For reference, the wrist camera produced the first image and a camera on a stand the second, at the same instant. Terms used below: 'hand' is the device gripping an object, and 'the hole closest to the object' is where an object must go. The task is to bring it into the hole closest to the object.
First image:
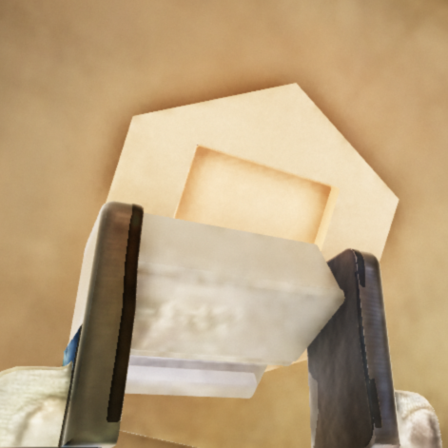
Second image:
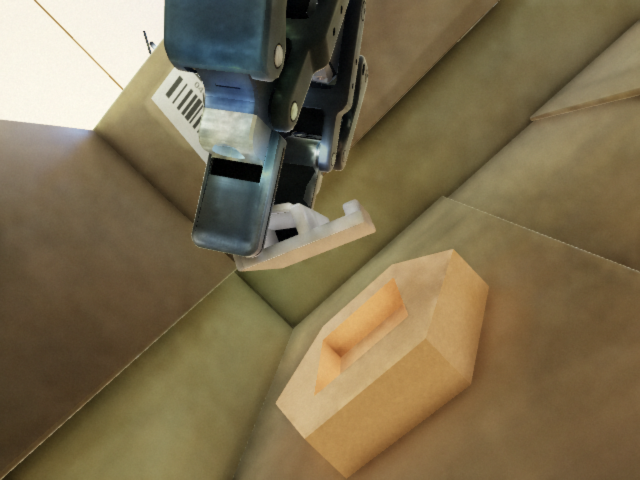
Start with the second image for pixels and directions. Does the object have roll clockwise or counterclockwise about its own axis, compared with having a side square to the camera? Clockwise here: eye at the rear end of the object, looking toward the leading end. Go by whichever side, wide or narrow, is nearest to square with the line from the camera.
clockwise
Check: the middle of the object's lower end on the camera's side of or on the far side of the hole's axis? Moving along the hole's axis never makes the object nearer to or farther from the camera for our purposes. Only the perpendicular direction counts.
camera's side
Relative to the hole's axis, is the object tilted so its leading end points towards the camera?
yes
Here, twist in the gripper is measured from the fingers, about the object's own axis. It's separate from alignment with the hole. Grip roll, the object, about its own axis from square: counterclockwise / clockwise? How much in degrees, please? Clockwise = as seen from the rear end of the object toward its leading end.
1° counterclockwise
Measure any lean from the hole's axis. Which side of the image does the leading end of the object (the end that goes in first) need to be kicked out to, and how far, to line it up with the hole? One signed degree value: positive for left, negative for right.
-25°
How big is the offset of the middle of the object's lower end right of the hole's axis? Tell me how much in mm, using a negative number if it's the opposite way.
+9.7
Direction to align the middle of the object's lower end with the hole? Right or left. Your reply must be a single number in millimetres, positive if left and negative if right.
+9.7
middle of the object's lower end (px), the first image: [199, 303]
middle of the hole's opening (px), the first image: [248, 236]
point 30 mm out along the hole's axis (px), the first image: [255, 257]
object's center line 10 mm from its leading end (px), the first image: [206, 334]
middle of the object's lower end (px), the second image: [315, 249]
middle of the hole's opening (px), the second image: [358, 329]
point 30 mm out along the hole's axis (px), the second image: [304, 275]
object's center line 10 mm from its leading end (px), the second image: [306, 223]
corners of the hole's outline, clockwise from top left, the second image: [322, 340], [393, 277], [408, 315], [313, 396]
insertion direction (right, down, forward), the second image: [0.70, 0.71, 0.08]
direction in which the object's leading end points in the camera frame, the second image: [0.34, 0.93, -0.12]
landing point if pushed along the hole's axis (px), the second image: [384, 318]
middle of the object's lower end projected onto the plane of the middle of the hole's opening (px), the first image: [203, 269]
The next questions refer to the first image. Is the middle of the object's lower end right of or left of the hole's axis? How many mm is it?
13.1 mm left
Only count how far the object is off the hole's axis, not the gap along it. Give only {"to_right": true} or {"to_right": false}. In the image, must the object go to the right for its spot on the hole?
{"to_right": true}
